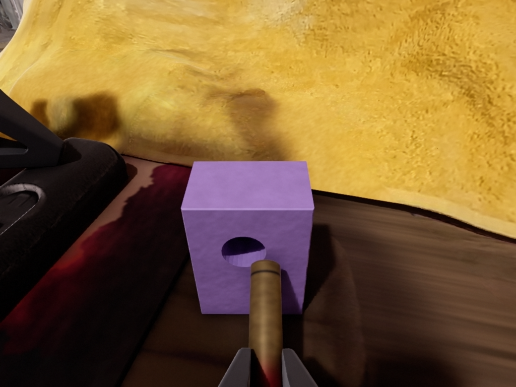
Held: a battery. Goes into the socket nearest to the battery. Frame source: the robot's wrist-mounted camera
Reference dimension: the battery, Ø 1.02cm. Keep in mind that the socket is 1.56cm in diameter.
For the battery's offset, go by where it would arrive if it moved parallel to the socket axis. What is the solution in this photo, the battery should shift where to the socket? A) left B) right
A
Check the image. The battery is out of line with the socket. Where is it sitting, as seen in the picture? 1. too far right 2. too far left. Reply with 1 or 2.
1
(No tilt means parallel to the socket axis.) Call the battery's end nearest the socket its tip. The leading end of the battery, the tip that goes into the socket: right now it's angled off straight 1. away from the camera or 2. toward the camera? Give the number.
2
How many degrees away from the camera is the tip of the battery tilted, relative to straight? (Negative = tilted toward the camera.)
-15.2°
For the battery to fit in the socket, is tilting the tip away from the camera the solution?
Yes
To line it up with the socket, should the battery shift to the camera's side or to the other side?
the camera's side
